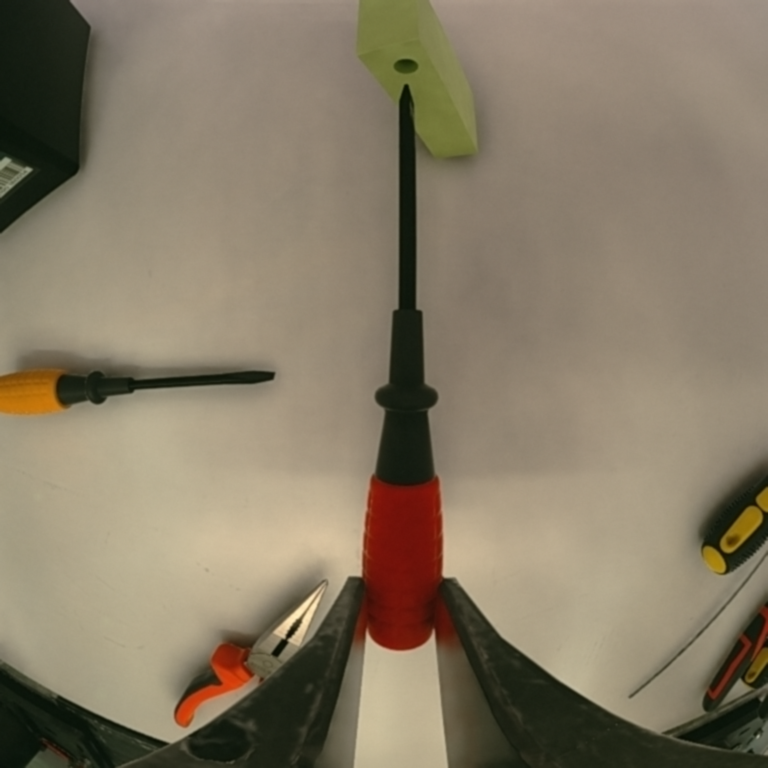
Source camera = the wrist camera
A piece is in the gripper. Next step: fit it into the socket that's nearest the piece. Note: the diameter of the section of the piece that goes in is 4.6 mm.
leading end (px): (406, 84)
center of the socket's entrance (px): (405, 66)
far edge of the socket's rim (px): (406, 73)
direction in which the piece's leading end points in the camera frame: [0.01, -0.99, -0.12]
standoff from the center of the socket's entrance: 0.0059 m
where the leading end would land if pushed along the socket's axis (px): (406, 70)

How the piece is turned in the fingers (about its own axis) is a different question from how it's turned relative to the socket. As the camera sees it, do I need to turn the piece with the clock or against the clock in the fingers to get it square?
with

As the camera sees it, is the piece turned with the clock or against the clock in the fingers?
against

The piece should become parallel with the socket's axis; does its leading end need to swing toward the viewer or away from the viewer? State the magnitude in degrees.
3 degrees away

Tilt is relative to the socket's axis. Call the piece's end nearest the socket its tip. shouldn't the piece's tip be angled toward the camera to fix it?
no

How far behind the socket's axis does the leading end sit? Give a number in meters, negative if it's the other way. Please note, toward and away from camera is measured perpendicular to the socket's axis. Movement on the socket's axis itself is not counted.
0.0019

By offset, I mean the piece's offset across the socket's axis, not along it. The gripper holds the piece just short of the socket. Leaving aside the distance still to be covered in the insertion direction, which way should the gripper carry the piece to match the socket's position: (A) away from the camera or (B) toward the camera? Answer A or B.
B

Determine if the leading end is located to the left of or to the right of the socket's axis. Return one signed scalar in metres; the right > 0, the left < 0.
0.0000
